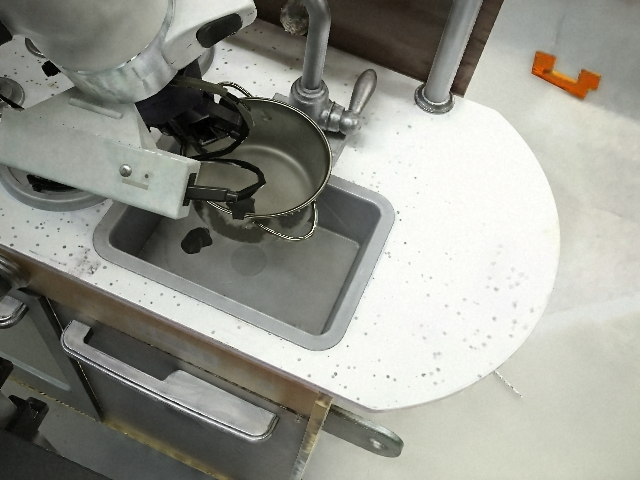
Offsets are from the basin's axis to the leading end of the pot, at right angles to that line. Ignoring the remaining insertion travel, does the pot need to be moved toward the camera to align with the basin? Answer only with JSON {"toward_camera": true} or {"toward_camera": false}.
{"toward_camera": true}
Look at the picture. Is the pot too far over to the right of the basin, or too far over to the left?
right
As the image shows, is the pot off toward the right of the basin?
Yes
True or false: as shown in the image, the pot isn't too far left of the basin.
True
